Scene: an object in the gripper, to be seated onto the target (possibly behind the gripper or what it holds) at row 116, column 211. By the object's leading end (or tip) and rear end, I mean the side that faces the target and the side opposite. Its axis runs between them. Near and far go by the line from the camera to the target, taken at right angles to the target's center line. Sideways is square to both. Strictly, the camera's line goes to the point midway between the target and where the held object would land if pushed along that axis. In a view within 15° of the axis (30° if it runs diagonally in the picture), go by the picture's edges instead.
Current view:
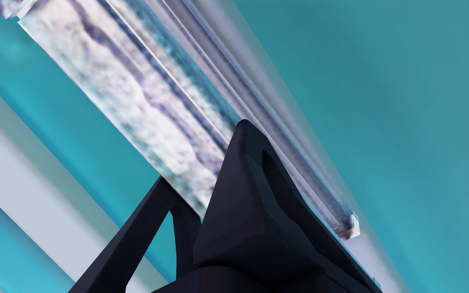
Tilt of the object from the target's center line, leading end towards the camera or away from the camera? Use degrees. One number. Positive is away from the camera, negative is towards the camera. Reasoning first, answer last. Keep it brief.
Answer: If it were straight, the object would be seen about 34° from end-on
It's seen about 33° from end-on
Its rear end leans 34 - 33 = 1° towards the camera, so its leading end points away from the camera
=> +1

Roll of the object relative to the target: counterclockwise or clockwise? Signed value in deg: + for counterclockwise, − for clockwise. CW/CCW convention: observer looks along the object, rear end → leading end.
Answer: +1
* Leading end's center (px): (217, 156)
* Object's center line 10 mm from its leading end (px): (212, 170)
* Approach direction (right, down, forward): [0.17, -0.50, 0.85]
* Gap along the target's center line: 28.9 mm
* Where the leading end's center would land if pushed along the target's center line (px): (230, 124)
